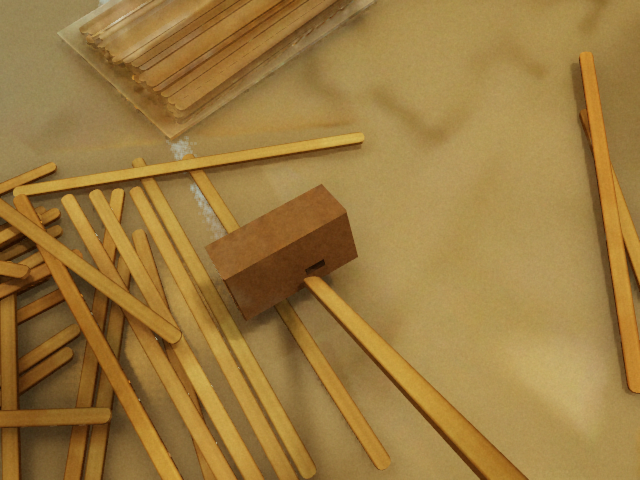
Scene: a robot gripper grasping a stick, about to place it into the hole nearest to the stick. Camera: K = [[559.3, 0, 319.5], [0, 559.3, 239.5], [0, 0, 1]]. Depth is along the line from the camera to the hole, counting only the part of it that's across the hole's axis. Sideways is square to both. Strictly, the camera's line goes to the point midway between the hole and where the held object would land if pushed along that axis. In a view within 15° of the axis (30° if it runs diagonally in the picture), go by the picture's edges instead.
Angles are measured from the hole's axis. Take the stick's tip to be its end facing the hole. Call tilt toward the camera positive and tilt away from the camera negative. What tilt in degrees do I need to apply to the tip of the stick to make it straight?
+25°

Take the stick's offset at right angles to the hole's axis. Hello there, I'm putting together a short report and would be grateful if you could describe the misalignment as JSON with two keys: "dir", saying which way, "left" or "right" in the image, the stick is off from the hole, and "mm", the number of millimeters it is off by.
{"dir": "left", "mm": 3.3}

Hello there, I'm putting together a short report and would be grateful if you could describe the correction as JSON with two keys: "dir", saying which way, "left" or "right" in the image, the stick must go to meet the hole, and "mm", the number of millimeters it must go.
{"dir": "right", "mm": 3.3}

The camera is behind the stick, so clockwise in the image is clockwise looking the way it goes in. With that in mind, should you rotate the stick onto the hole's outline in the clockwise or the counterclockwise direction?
Rotate it in the counterclockwise direction.

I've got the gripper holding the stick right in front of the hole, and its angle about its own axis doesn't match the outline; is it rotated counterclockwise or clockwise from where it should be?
It's rotated 20° clockwise from where it should be.

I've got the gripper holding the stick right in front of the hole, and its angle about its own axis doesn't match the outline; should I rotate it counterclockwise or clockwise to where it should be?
Rotate it 20° counterclockwise.
